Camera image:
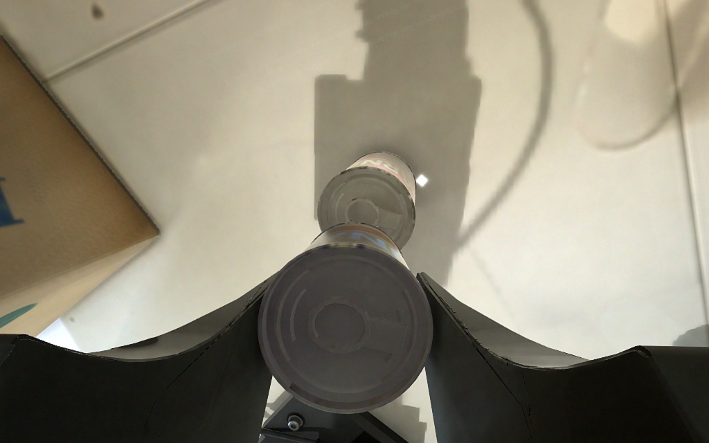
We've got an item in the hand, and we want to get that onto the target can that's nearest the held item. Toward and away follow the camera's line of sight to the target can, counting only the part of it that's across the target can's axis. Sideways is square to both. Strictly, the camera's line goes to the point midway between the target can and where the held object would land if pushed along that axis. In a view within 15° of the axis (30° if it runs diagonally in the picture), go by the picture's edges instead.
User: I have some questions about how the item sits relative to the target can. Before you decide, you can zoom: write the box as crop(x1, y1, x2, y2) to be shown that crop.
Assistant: crop(100, 13, 530, 443)
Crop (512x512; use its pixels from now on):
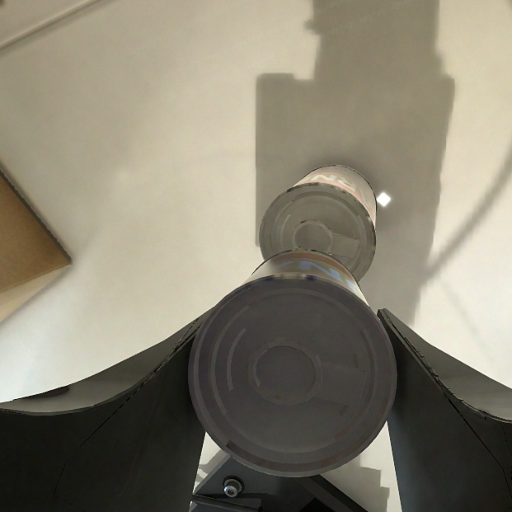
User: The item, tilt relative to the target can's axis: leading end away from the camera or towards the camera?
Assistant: Away
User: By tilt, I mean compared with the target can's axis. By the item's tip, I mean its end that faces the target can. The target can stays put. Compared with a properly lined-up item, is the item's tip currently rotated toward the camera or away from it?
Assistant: The tip is rotated 14° away from the camera.
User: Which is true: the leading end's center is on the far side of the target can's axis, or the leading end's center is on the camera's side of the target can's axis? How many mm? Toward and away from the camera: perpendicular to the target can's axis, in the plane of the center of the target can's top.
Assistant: Far side, 25.7 mm
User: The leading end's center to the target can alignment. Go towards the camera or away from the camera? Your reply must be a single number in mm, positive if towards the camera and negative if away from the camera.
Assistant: 25.7
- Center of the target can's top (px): (316, 241)
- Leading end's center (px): (302, 309)
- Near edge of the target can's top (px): (340, 187)
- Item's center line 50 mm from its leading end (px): (297, 343)
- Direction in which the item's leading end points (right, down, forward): [0.03, -0.08, 1.00]
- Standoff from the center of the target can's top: 16.0 mm
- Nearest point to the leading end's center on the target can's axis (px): (311, 251)
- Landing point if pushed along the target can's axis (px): (308, 295)
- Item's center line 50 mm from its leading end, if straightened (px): (277, 372)
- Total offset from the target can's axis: 26.6 mm
